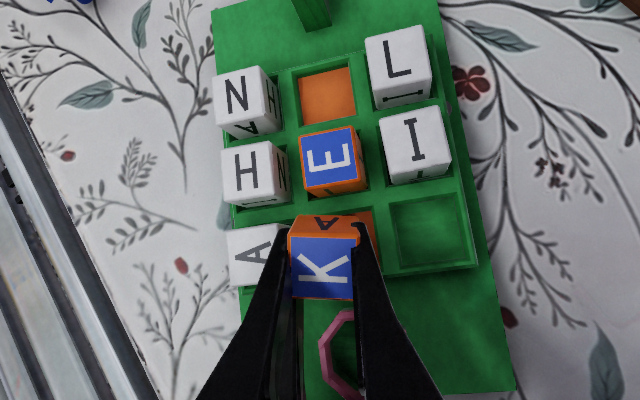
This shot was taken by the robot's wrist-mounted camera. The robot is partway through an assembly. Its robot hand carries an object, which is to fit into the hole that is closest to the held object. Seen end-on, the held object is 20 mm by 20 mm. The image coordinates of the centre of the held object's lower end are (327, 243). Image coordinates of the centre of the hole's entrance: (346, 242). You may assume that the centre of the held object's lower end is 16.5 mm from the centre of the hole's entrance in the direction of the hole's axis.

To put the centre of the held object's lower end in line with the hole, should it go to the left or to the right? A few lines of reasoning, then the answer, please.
Leading end at (327, 243), hole at (346, 242)
Gap along the axis ≈ 16.5 mm
Pushed straight in, it lands at (336, 244)
Its miss has a component of 9.7 px to the left
Scale that way ≈ 2.69 px/mm
Offset = 9.7 / 2.69 = 3.6 mm
Answer: Right
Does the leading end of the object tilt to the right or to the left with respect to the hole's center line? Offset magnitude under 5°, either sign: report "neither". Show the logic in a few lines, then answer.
Leading end at (327, 243)
20 mm back along its center line: (322, 268)
If it were straight, that would be at (312, 243)
The difference has a component of 9.5 px to the right
At about 3.53 px/mm, that's 9.5 / 3.53 = 2.7 mm
Its rear end leans asin(2.7 / 20) = 8° that way, so its leading end points to the left
Answer: Left
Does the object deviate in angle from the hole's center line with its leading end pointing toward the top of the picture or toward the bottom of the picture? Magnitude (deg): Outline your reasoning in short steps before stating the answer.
Leading end at (327, 243)
20 mm back along its center line: (322, 268)
If it were straight, that would be at (312, 243)
The difference has a component of 25.4 px toward the bottom of the picture
At about 3.67 px/mm, that's 25.4 / 3.67 = 6.9 mm
Its rear end leans asin(6.9 / 20) = 20° that way, so its leading end points toward the top of the picture
Answer: Up, 20°
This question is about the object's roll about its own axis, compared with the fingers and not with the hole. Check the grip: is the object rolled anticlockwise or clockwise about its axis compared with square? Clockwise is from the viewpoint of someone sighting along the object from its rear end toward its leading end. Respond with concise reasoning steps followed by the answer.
Across its leading end, its midline runs from (296, 242) to (357, 245)
Square in the fingers, that would run from (296, 246) to (357, 241)
So it's rolled about 6° clockwise
Answer: Clockwise
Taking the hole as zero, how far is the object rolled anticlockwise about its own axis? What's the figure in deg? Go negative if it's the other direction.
-12
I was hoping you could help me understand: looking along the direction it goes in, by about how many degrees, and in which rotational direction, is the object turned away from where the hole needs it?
12° clockwise
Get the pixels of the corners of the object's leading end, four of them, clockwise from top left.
(296, 213), (358, 215), (356, 273), (296, 271)
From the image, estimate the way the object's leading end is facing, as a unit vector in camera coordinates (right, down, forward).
[0.08, -0.22, 0.97]
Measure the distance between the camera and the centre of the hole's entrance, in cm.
14.0 cm
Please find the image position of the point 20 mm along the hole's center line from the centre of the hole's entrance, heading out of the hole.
(336, 241)
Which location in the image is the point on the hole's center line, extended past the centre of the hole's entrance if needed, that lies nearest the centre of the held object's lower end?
(338, 242)
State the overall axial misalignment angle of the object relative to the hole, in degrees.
22°
